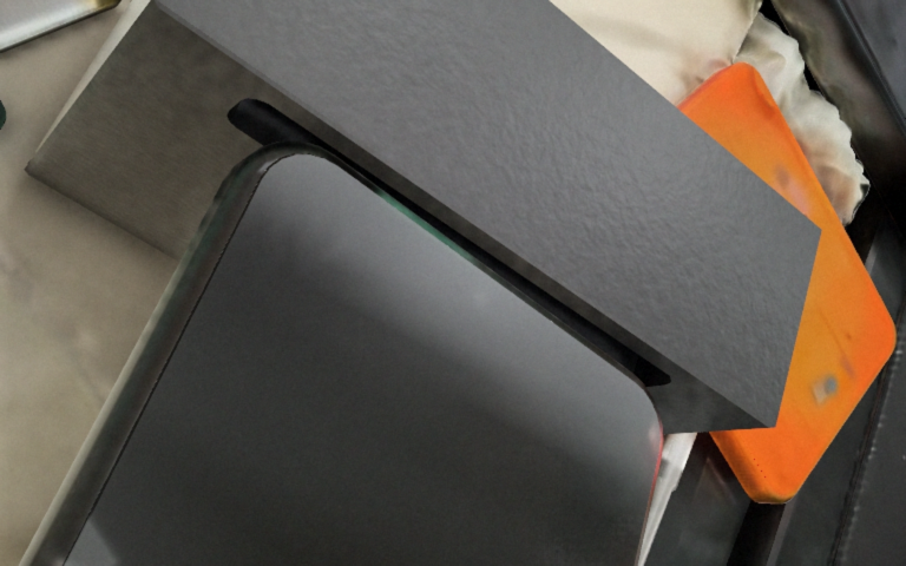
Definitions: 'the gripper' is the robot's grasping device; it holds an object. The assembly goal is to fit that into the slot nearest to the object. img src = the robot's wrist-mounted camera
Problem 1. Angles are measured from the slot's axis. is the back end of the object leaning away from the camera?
no
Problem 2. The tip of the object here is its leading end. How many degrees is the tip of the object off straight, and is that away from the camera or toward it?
5.5°, away from the camera
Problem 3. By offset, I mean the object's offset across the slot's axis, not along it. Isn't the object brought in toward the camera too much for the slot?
Yes
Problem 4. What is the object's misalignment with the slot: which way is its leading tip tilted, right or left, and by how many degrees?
Left, 1.7 degrees
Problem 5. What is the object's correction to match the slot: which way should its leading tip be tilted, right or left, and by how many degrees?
Right, 1.7 degrees
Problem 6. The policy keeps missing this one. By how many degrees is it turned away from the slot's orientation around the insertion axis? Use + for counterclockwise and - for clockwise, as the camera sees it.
-2.2°
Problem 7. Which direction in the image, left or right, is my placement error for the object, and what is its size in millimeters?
Right, 2.9 mm
